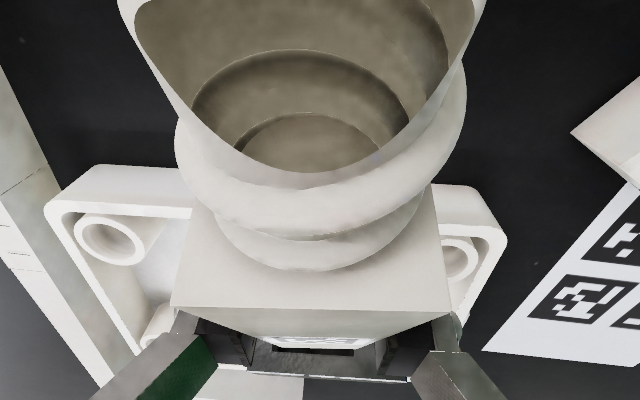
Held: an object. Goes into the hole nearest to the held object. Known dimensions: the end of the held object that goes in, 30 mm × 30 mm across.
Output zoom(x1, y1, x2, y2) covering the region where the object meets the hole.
zoom(130, 90, 440, 400)
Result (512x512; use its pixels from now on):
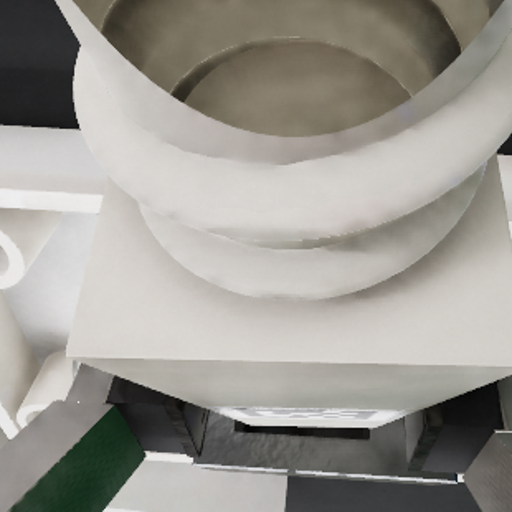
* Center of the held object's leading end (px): [313, 360]
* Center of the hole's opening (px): [305, 364]
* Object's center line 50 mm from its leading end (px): [311, 312]
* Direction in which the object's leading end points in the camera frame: [0.01, 0.47, 0.88]

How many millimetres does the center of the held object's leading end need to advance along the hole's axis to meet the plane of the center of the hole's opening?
Unclear when looking along the axis: probably 0 to 14 mm. A side view would help.
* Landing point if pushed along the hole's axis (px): [313, 363]
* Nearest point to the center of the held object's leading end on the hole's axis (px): [305, 361]

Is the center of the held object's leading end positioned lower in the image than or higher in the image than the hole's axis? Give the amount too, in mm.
Higher, 0.2 mm

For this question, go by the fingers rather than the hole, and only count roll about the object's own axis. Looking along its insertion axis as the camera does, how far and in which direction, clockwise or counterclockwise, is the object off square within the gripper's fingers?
It's 2° counterclockwise off square in the fingers.

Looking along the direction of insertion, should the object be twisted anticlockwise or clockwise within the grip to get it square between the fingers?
clockwise

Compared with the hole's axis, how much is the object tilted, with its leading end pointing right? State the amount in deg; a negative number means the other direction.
+1

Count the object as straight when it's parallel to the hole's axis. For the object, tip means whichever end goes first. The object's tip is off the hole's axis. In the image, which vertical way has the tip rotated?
Up

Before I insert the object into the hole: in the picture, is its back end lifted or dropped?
Dropped

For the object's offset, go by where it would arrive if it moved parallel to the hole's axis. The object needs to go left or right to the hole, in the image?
Left
